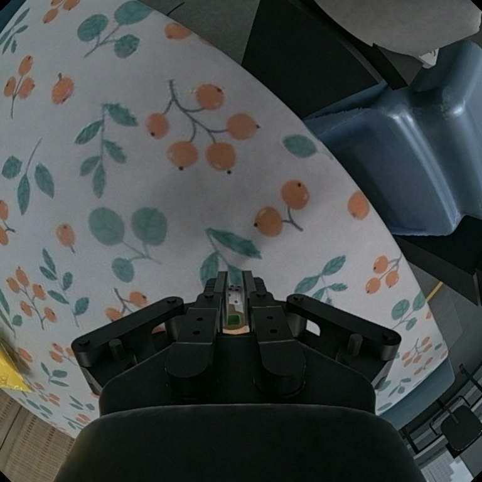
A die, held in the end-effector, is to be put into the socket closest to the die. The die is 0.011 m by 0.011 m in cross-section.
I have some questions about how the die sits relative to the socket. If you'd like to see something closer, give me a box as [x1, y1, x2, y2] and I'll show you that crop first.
[200, 250, 300, 350]
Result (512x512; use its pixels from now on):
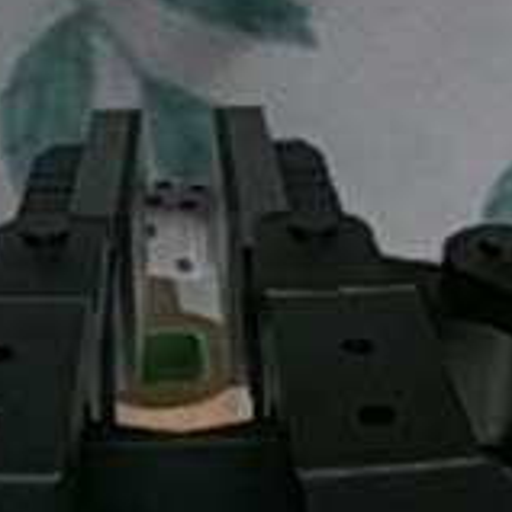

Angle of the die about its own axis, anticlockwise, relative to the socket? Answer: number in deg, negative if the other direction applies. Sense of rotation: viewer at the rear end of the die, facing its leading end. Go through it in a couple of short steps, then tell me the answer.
Across its leading end, its midline runs from x=142, y=257 to x=215, y=266
Matched to the socket, that would run from x=140, y=264 to x=216, y=260
So it's rolled about 20° clockwise
Final answer: -20

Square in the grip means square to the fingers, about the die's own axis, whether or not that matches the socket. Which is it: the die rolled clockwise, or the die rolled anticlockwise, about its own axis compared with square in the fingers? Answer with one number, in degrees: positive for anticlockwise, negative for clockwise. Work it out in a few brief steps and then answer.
Across its leading end, its midline runs from x=142, y=257 to x=215, y=266
Square in the fingers, that would run from x=140, y=263 to x=216, y=261
So it's rolled about 16° clockwise
Final answer: -16

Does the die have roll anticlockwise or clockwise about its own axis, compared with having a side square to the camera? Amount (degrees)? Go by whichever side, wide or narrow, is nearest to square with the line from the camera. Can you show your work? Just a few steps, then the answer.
Across its leading end, its midline runs from x=142, y=257 to x=215, y=266
Square to the camera, that would run from x=140, y=263 to x=216, y=261
So it's rolled about 17° clockwise
Final answer: 17° clockwise

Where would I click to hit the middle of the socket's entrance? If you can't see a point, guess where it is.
x=162, y=357

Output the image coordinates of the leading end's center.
x=178, y=262

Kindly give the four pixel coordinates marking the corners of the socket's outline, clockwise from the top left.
x=120, y=335, x=198, y=331, x=205, y=379, x=123, y=384

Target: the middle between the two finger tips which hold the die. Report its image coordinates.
x=180, y=195

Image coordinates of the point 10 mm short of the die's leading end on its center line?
x=176, y=200

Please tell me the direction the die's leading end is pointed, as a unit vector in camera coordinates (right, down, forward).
[0.02, 0.96, 0.29]

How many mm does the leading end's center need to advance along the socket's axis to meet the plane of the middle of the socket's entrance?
15.3 mm

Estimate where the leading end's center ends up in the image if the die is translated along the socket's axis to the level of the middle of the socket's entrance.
x=180, y=347

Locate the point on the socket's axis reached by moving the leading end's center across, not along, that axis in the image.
x=159, y=271

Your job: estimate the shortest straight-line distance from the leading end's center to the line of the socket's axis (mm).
3.5
